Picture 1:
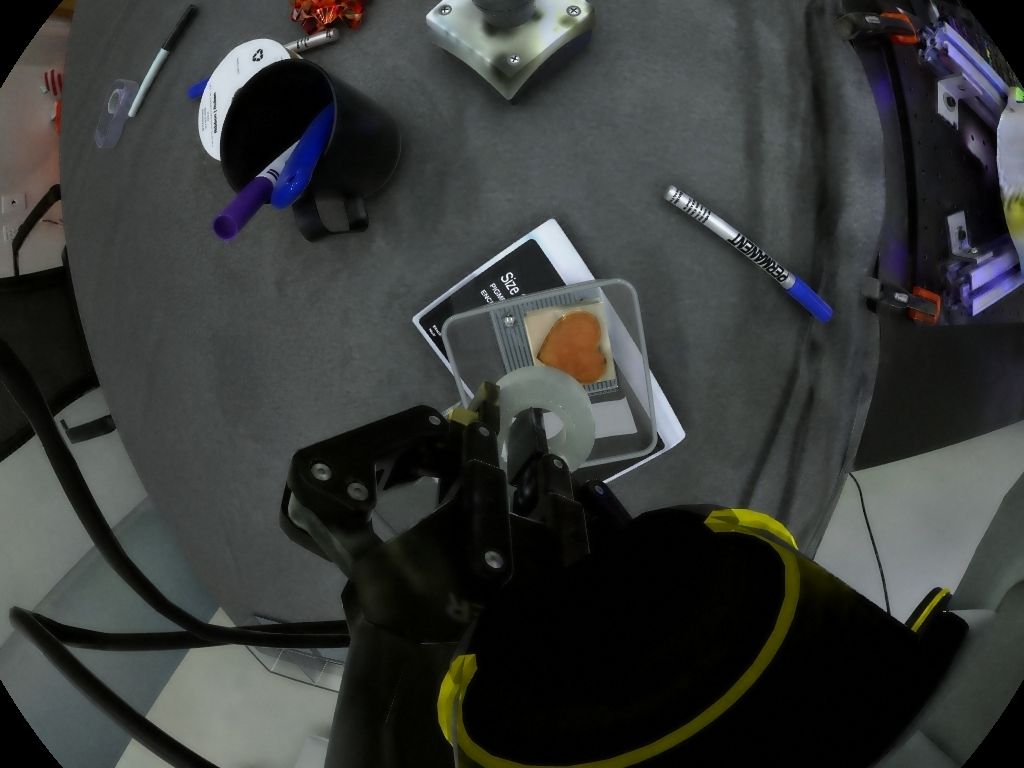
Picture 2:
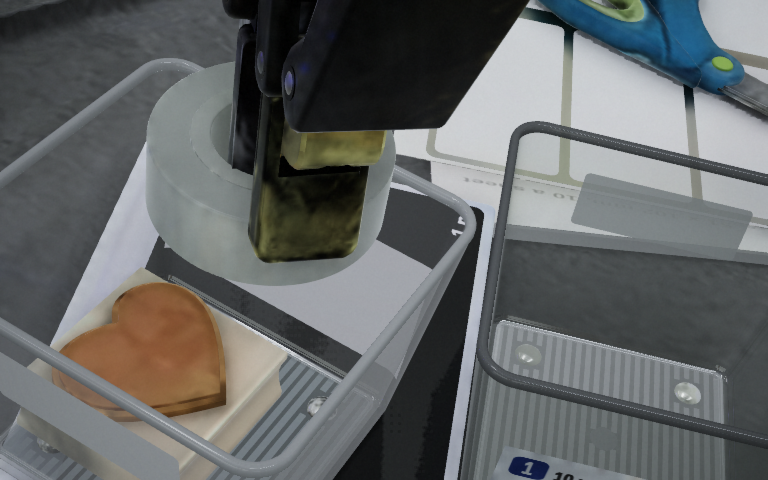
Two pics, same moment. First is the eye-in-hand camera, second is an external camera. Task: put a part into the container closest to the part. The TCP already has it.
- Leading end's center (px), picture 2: (266, 198)
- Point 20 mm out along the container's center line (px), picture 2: (213, 169)
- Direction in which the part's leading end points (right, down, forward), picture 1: [0.10, -0.37, 0.92]
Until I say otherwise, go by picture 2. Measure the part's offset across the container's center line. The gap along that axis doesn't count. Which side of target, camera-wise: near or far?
Far.
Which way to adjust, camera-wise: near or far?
Near.
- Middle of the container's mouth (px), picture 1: (554, 390)
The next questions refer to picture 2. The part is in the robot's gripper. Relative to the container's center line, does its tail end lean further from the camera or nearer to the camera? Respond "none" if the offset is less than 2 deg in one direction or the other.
none
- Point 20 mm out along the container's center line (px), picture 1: (554, 407)
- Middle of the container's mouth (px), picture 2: (208, 232)
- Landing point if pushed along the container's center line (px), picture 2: (261, 234)
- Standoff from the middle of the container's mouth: 11.6 mm
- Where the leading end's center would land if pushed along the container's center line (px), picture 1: (539, 406)
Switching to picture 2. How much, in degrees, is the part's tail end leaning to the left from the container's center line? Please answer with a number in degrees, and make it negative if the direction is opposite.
0.4
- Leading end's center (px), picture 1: (538, 416)
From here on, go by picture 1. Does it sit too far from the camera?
Yes.
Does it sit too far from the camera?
Yes.
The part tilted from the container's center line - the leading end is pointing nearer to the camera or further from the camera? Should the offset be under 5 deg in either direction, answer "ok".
ok
